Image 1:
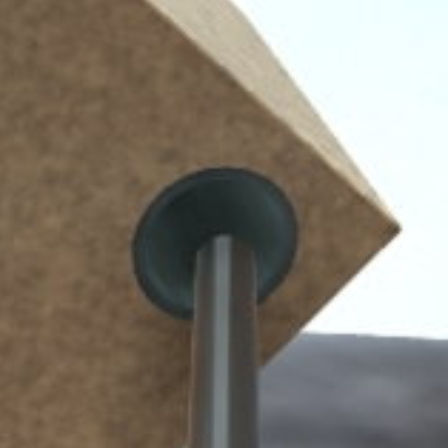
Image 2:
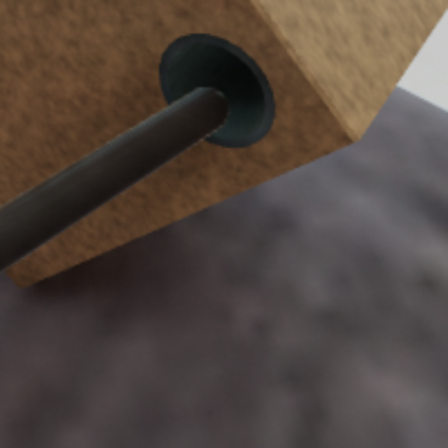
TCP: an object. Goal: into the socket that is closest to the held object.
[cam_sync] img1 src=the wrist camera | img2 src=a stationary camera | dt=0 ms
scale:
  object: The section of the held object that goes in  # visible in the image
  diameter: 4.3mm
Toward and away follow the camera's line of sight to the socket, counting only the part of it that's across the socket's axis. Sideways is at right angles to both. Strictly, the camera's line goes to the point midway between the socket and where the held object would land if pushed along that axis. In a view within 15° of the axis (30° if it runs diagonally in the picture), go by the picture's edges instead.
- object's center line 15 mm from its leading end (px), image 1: (224,365)
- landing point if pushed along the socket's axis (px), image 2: (220,98)
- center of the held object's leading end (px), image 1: (226,255)
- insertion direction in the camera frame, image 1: [-0.27, -0.50, 0.82]
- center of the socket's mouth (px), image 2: (215,93)
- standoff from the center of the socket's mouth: 0.7 mm
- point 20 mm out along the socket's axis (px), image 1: (300,393)
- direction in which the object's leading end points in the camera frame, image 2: [0.69, -0.52, 0.51]
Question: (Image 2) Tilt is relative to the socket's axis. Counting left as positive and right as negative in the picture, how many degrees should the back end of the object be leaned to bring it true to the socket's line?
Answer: -13°
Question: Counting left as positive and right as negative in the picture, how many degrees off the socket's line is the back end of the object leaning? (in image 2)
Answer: 13°
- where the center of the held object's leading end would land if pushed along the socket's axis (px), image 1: (223,250)
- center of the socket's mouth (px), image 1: (215,246)
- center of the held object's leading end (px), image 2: (216,103)
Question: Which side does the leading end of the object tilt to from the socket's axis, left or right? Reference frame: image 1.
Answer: right
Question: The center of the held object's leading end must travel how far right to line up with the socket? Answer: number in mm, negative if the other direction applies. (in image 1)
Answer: -0.3
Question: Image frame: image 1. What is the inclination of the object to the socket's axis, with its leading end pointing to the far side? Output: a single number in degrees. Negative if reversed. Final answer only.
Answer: 7
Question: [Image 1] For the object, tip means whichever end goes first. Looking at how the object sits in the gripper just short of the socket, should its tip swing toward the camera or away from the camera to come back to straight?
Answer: Its tip should swing 7° toward the camera.
